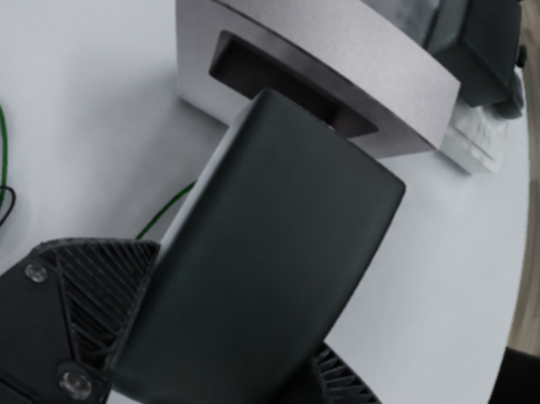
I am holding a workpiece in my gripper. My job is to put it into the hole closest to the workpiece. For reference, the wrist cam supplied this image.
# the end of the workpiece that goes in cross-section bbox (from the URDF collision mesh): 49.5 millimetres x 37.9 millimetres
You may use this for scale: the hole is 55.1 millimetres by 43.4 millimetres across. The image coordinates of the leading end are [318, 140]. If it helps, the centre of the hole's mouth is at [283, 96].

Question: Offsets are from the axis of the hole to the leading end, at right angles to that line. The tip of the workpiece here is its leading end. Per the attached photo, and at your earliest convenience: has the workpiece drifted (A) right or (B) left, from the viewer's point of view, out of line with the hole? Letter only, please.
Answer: A

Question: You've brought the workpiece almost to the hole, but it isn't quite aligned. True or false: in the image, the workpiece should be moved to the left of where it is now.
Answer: True

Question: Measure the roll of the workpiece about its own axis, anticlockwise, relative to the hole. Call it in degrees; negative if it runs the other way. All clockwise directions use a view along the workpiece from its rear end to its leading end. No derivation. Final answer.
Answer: -1

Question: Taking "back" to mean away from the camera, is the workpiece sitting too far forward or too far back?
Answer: too far forward

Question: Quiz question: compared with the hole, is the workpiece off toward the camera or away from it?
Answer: Toward it

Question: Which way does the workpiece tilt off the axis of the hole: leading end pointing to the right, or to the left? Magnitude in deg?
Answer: 0°
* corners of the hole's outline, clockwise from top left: [220, 25], [382, 130], [324, 146], [207, 75]
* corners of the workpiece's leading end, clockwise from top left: [266, 80], [410, 181], [350, 181], [240, 110]
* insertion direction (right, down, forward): [0.50, -0.86, 0.05]
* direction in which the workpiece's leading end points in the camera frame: [0.50, -0.86, 0.04]
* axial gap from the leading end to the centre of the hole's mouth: 10.3 mm
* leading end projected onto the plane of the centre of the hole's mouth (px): [332, 113]
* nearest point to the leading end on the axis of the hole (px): [269, 122]
